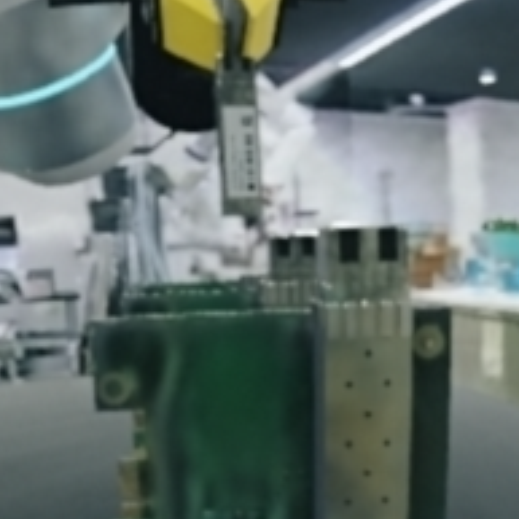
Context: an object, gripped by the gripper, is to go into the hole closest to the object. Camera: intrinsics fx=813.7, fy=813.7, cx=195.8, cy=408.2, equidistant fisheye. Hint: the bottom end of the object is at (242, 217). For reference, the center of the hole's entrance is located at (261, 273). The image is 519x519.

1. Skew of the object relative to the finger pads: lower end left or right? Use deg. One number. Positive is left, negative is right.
1
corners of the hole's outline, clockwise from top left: (240, 274), (279, 272), (283, 273), (243, 274)
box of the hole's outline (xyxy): [240, 272, 283, 274]
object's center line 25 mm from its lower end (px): (238, 146)
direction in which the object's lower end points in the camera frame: [0.04, 0.99, 0.13]
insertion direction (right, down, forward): [0.04, 0.98, 0.19]
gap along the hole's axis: 19.9 mm
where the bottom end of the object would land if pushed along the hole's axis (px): (244, 274)
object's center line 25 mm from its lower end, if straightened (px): (239, 145)
